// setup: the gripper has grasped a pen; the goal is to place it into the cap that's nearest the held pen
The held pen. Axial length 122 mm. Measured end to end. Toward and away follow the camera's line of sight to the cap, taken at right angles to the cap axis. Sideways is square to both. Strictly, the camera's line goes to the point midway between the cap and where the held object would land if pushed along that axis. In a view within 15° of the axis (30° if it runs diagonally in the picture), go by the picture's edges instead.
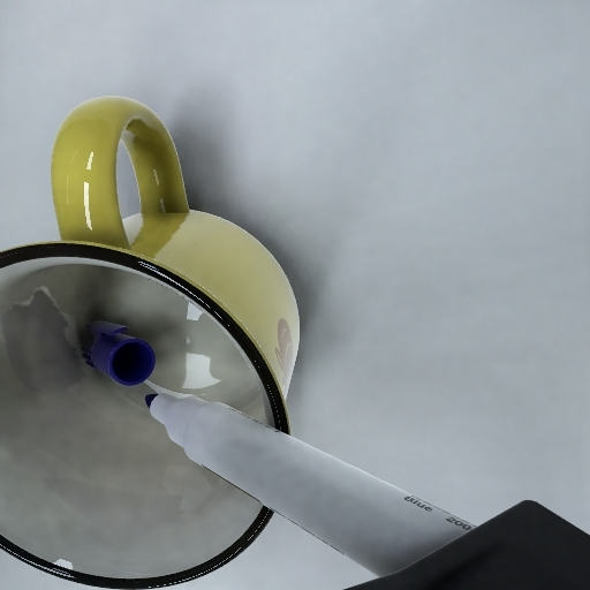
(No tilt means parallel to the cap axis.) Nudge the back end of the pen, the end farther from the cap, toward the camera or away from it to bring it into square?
Toward the camera
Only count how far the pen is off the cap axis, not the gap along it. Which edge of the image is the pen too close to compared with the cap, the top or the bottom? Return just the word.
bottom
